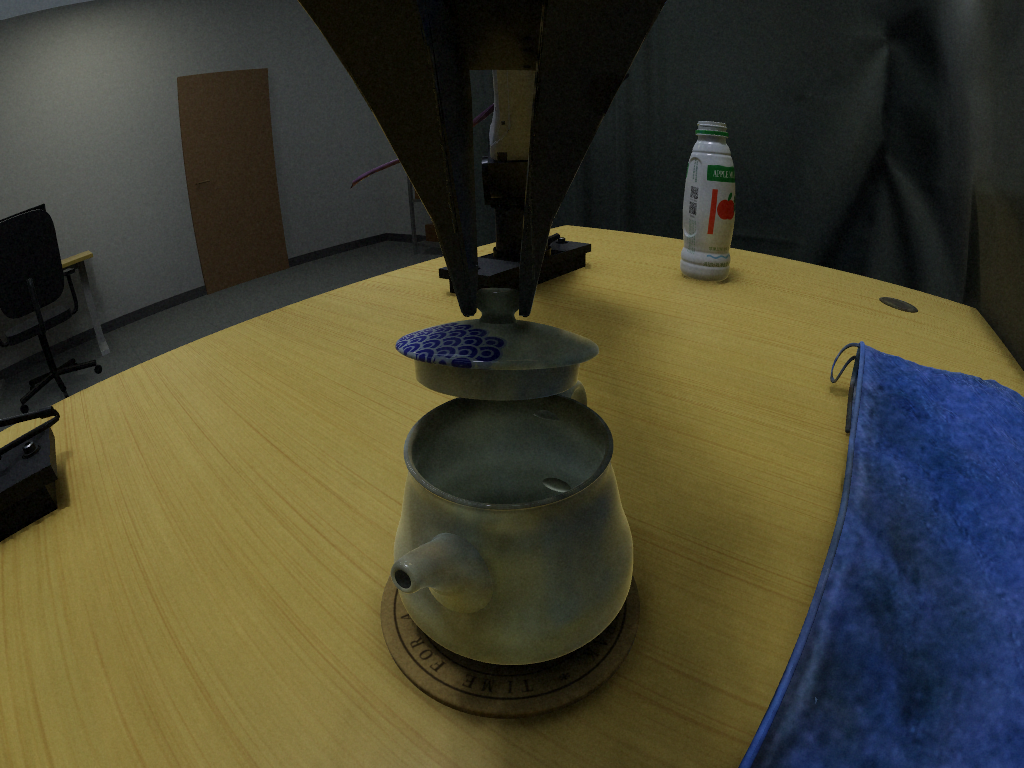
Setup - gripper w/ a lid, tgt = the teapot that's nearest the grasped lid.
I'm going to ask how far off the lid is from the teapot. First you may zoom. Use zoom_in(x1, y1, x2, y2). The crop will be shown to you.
zoom_in(270, 240, 640, 610)
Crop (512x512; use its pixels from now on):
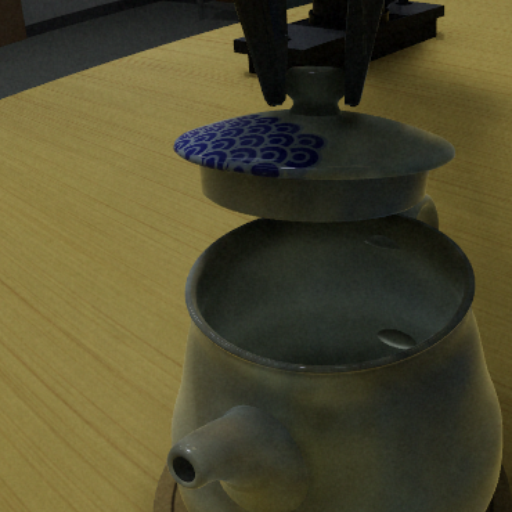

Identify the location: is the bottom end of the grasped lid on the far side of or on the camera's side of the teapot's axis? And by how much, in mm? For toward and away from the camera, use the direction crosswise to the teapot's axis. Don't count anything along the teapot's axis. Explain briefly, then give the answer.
Bottom at (313, 190), teapot at (329, 272)
Gap along the axis ≈ 10.7 mm
Pushed straight in, it lands at (315, 230)
Its miss has a component of 42.7 px away from the camera
Scale that way ≈ 2.33 px/mm
Offset = 42.7 / 2.33 = 18.3 mm
Answer: 18.3 mm to the far side

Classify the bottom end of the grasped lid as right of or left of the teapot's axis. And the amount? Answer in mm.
2.6 mm left

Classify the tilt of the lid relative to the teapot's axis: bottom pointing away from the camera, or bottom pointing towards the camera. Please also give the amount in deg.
12° towards

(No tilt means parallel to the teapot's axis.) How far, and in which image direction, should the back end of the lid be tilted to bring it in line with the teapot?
4° to the left

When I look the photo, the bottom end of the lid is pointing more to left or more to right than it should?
left
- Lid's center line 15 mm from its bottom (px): (315, 125)
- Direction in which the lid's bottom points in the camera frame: [-0.03, 0.96, 0.26]
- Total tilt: 13°
